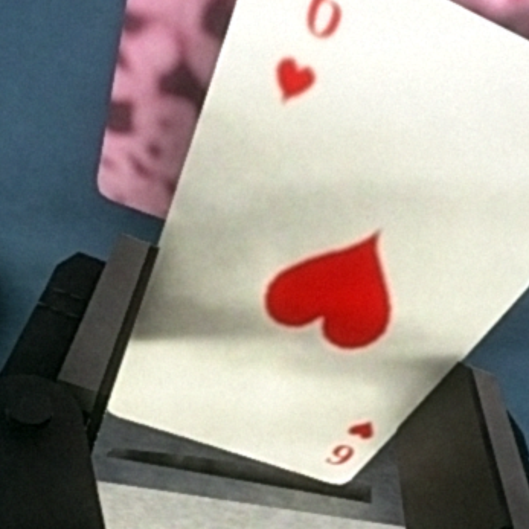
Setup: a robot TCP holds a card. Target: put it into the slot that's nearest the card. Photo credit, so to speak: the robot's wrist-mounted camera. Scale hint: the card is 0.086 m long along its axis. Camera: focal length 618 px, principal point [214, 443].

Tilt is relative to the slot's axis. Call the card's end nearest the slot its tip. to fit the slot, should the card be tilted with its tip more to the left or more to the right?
right

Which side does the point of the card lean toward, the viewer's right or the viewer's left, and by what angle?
The viewer's left, 15°

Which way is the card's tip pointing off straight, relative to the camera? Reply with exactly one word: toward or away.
toward

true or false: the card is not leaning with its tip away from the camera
true

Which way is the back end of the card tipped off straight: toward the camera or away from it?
The back end is tipped away from the camera.

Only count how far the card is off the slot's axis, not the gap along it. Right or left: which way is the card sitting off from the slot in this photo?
left

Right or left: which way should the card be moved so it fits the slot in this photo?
right

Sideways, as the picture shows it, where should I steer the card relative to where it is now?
Further right

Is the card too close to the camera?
No.
